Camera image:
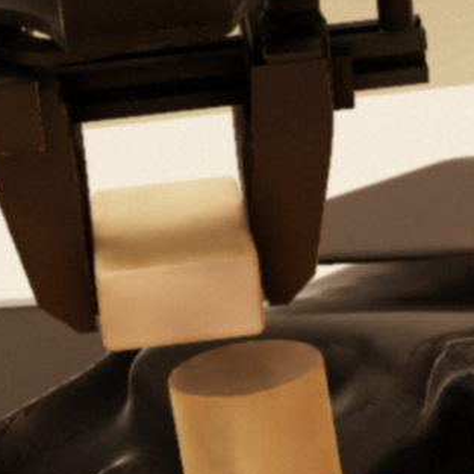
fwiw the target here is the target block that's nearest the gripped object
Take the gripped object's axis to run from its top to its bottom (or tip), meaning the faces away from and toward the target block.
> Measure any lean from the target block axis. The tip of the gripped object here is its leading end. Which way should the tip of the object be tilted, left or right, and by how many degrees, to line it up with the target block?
Right, 3 degrees

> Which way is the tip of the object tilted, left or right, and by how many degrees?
Left, 3 degrees

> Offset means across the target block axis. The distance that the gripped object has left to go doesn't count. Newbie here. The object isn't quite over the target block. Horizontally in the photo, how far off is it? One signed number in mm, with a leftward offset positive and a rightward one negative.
+10.2 mm

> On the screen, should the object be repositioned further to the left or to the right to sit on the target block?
It should be repositioned further to the right.

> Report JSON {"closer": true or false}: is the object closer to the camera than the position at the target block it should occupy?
{"closer": false}

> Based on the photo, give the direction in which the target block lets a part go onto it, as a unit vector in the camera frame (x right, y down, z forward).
[0.16, 0.92, 0.36]

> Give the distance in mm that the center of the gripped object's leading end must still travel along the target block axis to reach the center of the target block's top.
12.1 mm

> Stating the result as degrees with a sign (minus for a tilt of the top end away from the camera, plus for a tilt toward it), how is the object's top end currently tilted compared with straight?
-3°

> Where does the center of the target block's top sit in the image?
(245, 367)

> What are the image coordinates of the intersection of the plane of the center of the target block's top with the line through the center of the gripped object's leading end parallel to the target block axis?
(188, 359)

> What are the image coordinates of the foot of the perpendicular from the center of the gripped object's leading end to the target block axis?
(234, 306)

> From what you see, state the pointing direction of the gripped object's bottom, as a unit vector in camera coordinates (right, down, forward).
[0.10, 0.95, 0.31]

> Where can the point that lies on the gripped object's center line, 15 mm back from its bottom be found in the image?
(169, 222)

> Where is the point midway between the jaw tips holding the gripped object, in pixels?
(176, 284)

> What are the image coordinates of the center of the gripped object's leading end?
(178, 299)

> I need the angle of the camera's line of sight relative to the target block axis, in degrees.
70°

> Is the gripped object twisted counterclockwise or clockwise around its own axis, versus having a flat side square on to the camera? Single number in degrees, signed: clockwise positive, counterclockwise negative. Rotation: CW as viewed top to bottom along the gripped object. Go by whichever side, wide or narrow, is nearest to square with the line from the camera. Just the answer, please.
-1
